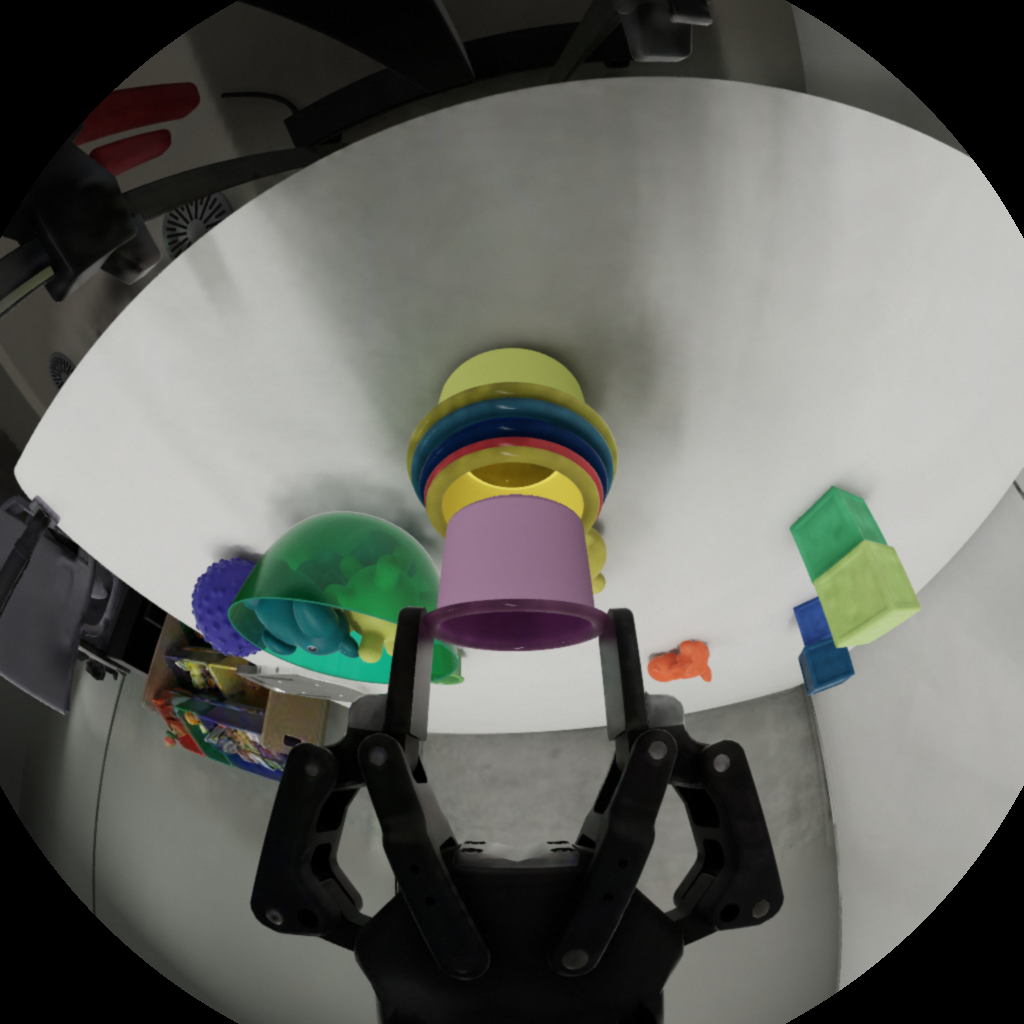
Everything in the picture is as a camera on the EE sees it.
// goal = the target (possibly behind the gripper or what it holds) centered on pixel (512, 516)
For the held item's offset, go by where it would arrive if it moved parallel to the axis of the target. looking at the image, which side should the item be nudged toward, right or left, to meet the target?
left

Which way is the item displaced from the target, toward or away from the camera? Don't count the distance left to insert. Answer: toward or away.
toward

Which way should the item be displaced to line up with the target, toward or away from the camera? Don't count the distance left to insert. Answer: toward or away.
away

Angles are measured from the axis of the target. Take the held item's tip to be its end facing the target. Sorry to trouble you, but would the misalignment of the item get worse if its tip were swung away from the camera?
No
